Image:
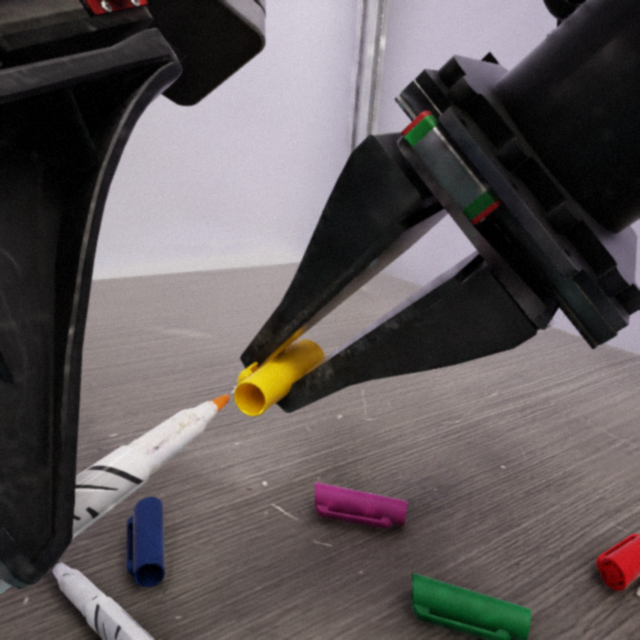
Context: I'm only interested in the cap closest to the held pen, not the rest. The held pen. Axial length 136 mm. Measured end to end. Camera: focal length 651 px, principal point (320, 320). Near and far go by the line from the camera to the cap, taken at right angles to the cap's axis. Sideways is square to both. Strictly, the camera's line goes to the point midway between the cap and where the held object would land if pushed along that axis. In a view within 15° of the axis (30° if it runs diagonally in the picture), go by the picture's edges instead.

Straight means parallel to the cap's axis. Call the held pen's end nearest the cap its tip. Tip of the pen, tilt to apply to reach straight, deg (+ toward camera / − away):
-8°
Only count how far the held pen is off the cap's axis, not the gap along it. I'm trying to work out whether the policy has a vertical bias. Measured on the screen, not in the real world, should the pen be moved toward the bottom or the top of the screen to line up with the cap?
Bottom
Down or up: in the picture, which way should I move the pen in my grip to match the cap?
down
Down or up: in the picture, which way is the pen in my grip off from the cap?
up
